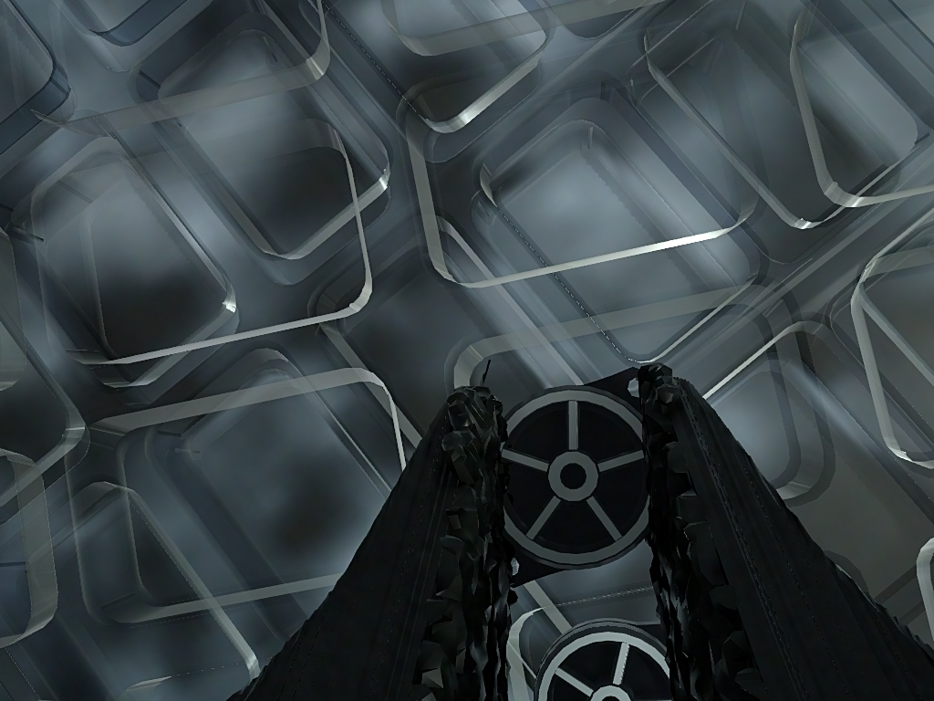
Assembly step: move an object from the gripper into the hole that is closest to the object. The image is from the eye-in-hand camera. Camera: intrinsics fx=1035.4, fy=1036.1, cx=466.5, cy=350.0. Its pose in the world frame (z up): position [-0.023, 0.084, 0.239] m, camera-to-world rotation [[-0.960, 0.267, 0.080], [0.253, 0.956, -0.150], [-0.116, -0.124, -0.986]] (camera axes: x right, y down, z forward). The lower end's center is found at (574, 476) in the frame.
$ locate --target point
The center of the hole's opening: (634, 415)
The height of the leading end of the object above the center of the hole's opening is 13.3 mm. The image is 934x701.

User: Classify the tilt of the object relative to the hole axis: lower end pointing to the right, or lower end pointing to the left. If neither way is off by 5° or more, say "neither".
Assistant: neither

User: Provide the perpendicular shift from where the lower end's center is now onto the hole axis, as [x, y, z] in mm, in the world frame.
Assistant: [-8.7, -5.3, 0.0]

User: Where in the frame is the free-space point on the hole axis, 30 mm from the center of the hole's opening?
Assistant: (648, 395)

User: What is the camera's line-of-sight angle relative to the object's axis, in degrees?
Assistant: 1

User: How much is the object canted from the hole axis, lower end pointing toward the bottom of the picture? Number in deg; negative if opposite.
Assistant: 0

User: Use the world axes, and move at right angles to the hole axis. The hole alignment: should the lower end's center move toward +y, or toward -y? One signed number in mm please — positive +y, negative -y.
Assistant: -5.3

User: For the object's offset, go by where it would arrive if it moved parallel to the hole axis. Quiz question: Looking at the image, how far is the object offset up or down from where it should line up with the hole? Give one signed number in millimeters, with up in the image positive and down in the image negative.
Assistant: -7.3 mm

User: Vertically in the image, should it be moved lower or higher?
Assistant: Higher

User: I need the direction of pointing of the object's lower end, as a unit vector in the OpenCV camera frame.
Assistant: [0.12, 0.13, 0.98]

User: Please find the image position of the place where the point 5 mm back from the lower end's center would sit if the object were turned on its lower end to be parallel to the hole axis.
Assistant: (573, 476)

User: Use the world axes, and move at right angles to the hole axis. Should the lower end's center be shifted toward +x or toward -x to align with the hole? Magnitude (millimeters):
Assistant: 8.7 mm -x

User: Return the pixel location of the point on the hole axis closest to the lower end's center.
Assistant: (639, 407)
